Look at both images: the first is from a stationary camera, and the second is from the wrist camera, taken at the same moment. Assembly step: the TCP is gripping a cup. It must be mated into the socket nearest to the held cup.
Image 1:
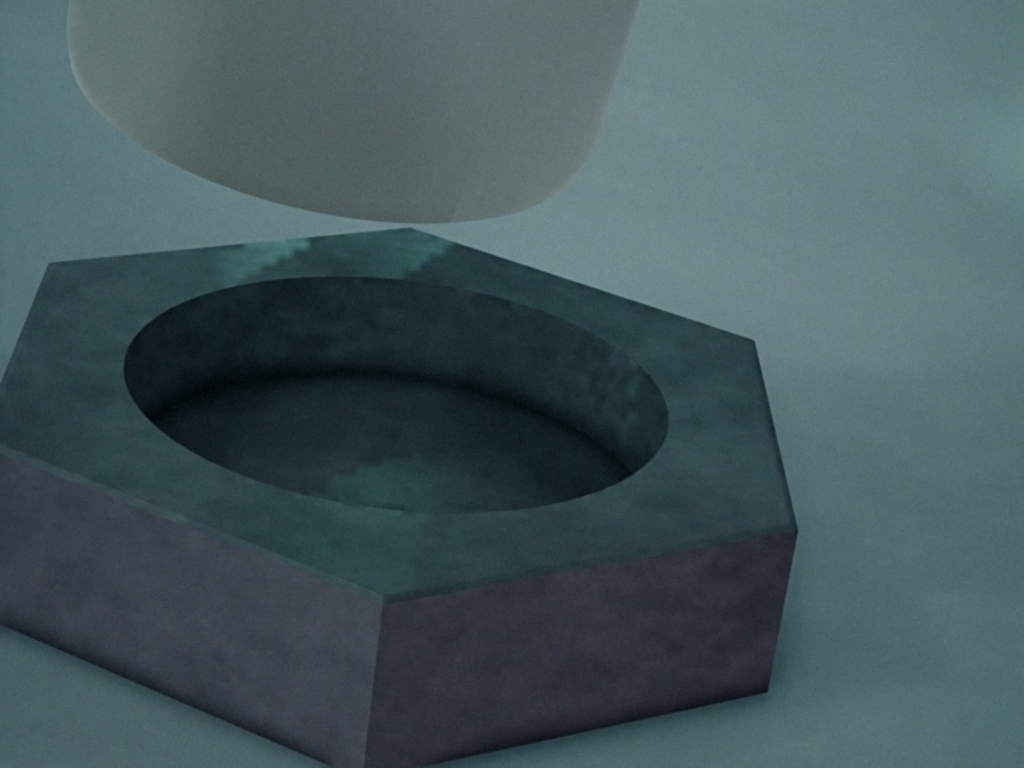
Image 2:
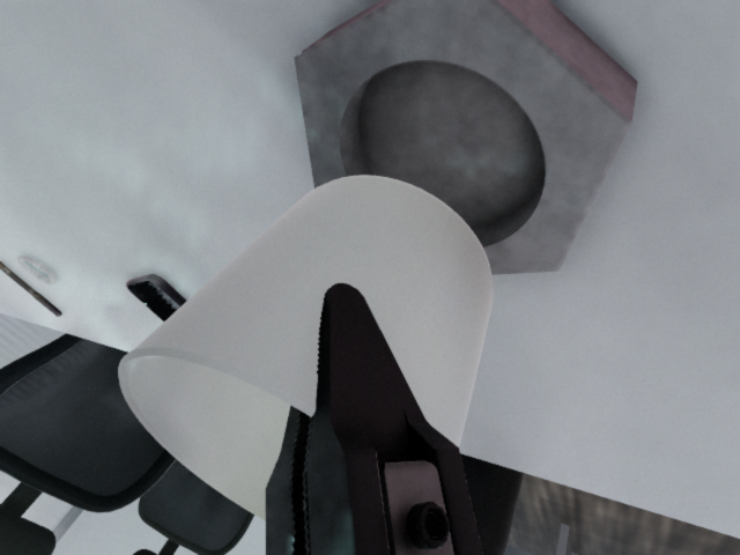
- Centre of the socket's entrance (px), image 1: [398, 384]
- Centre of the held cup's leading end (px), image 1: [331, 98]
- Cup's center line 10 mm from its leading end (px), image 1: [344, 35]
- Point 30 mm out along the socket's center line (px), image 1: [421, 191]
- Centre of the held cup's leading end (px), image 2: [385, 270]
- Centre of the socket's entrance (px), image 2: [432, 171]
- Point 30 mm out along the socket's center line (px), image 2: [402, 220]
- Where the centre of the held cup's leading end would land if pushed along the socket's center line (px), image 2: [424, 205]
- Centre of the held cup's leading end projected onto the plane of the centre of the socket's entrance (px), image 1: [306, 344]
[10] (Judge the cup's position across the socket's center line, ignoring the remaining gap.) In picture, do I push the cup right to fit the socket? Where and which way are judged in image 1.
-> Yes
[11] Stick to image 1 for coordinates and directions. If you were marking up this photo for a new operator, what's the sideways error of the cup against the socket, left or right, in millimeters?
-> Left, 14.0 mm
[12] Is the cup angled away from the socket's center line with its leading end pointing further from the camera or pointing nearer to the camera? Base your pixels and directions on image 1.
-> Further
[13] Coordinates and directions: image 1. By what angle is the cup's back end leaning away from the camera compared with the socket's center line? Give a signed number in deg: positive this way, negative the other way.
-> -6.4
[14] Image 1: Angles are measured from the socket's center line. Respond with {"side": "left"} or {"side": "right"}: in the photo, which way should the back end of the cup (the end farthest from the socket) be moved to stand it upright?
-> {"side": "left"}
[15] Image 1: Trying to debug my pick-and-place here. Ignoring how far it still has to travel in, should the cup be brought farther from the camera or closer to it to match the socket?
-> Closer
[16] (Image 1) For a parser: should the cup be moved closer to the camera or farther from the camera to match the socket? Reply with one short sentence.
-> It should be moved closer to the camera.
